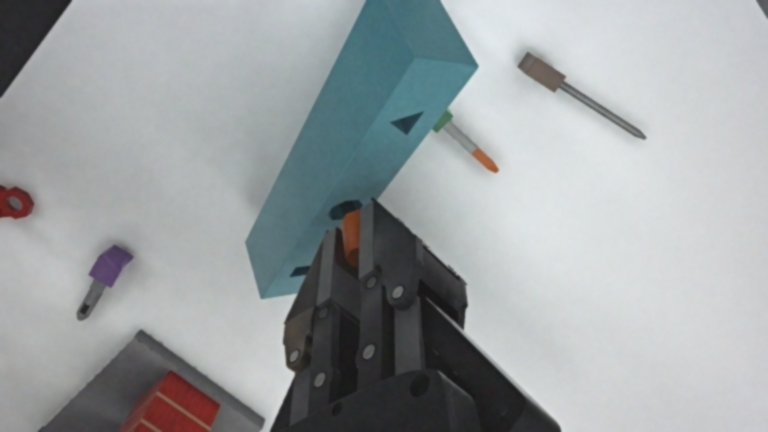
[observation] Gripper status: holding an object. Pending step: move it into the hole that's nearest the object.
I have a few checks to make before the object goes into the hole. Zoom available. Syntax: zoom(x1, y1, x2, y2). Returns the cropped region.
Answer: zoom(310, 150, 410, 250)
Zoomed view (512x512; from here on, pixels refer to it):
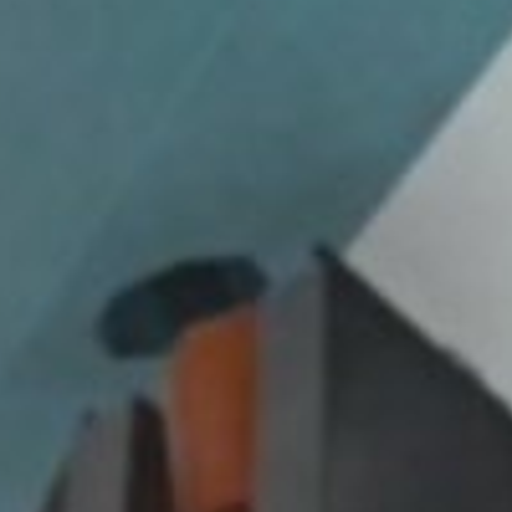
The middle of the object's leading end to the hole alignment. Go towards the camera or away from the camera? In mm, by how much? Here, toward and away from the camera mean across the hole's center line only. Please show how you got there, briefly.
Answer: Leading end at (247, 364), hole at (180, 308)
Gap along the axis ≈ 11.1 mm
Pushed straight in, it lands at (199, 240)
Its miss has a component of 57.0 px towards the camera
Scale that way ≈ 5.99 px/mm
Offset = 57.0 / 5.99 = 9.5 mm
Answer: away, 9.5 mm
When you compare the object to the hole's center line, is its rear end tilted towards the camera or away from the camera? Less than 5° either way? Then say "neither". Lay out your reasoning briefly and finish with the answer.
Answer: If it were straight, the object would be seen about 65° from end-on
It's seen about 46° from end-on
Its rear end leans 65 - 46 = 19° towards the camera, so its leading end points away from the camera
Answer: towards
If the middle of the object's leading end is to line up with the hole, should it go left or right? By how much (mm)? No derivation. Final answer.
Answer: left, 3.2 mm
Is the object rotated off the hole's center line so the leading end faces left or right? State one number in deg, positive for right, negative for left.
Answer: 9
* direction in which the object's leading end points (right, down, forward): [-0.14, -0.71, 0.69]
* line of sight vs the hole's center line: 63°
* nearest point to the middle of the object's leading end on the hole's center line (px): (226, 428)
